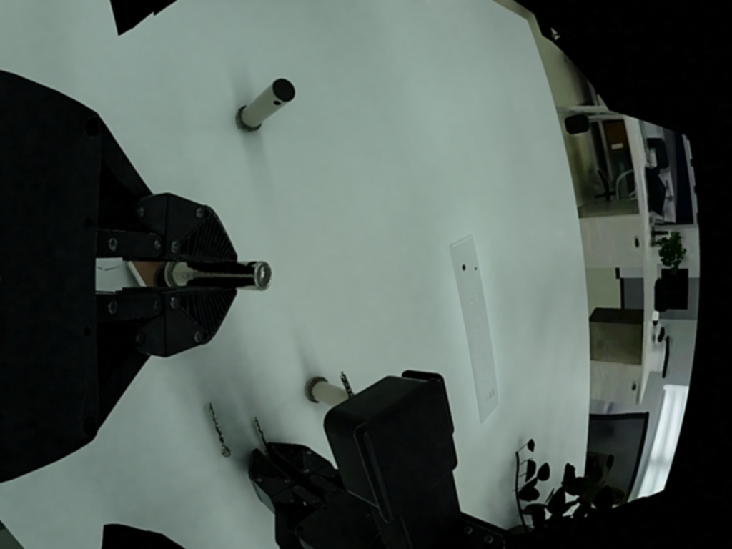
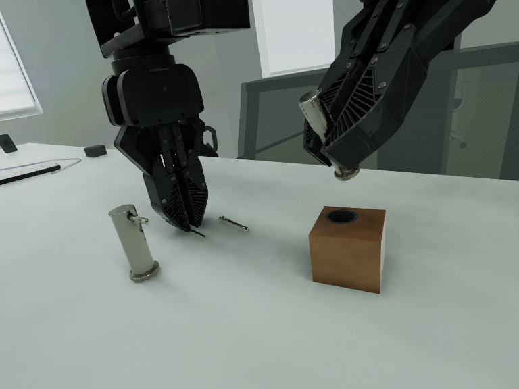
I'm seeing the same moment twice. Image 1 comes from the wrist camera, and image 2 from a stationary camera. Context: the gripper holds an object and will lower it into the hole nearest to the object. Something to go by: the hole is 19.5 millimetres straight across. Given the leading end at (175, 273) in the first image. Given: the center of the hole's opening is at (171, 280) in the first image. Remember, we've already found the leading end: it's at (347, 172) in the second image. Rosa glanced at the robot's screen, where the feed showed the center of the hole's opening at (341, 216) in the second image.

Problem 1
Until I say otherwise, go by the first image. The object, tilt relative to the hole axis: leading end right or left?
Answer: Left
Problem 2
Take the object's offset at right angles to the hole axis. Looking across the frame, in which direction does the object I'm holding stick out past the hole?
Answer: To the left.
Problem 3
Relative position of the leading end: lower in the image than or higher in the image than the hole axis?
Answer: Higher
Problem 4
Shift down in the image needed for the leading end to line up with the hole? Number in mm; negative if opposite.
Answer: 4
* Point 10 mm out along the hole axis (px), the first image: (174, 280)
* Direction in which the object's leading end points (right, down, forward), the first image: [-0.93, -0.02, 0.36]
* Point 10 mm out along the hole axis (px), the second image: (340, 204)
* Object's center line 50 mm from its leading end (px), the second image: (317, 114)
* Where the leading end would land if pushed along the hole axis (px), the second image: (349, 216)
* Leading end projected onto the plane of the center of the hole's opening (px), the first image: (165, 274)
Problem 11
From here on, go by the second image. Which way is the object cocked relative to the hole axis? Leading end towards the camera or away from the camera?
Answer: Away
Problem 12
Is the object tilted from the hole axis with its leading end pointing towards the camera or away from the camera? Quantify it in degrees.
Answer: Away, 20°
